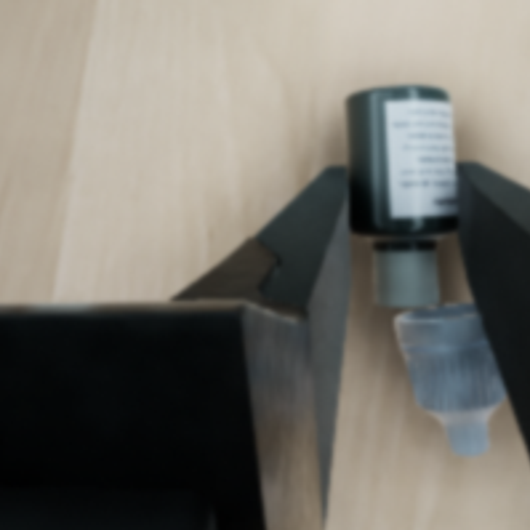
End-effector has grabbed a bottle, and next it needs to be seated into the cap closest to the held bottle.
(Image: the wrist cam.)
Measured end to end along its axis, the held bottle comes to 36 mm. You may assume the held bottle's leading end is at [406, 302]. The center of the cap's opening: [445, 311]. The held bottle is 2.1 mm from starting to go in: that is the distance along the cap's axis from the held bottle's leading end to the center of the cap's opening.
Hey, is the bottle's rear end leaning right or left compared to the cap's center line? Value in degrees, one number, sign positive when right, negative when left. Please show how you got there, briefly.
Leading end at [406, 302]
30 mm back along its center line: [397, 127]
If it were straight, that would be at [377, 130]
The difference has a component of 20.2 px right
At about 5.68 px/mm, that's 20.2 / 5.68 = 3.6 mm
Its rear end leans asin(3.6 / 30) = 7° that way, so its leading end points left
Answer: 7
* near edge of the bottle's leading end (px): [406, 307]
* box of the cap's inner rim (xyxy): [401, 304, 490, 320]
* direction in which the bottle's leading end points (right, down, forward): [0.03, 0.99, -0.13]
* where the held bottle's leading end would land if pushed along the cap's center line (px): [409, 315]
